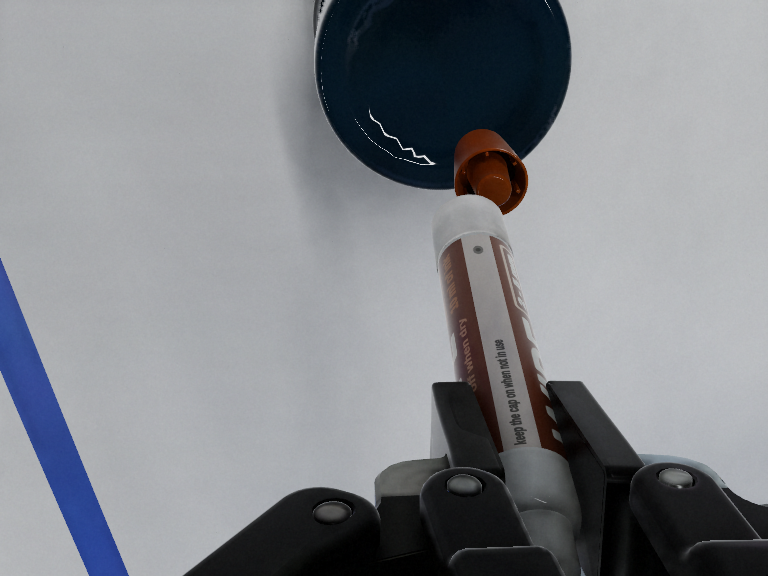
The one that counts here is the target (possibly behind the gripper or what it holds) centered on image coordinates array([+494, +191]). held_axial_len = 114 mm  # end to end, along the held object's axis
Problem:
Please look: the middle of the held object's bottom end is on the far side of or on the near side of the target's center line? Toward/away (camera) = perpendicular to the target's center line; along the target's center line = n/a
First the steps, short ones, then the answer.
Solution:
Leading end at (467, 225), target at (494, 191)
Gap along the axis ≈ 5.9 mm
Pushed straight on, it lands at (464, 216)
Its miss has a component of 14.3 px to the far side
Scale that way ≈ 3.73 px/mm
Offset = 14.3 / 3.73 = 3.8 mm
=> far side
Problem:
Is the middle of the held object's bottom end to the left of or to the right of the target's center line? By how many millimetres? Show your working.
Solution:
Leading end at (467, 225), target at (494, 191)
Gap along the axis ≈ 5.9 mm
Pushed straight on, it lands at (464, 216)
Its miss has a component of 35.7 px left
Scale that way ≈ 4.07 px/mm
Offset = 35.7 / 4.07 = 8.8 mm
=> 8.8 mm left
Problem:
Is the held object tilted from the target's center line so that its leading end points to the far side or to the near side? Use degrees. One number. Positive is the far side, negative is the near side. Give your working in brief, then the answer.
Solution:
If it were straight, the held object would be seen about 24° from end-on
It's seen about 34° from end-on
Its back end leans 34 - 24 = 10° to the far side, so its leading end points to the near side
=> -10
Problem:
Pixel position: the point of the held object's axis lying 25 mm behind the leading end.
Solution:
(480, 286)
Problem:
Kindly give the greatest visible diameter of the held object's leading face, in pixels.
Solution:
74
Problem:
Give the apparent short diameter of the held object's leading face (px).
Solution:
61
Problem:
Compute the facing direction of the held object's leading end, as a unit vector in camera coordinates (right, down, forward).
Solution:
[-0.04, -0.60, 0.80]
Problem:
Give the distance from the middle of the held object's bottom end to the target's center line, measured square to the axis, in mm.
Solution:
9.6
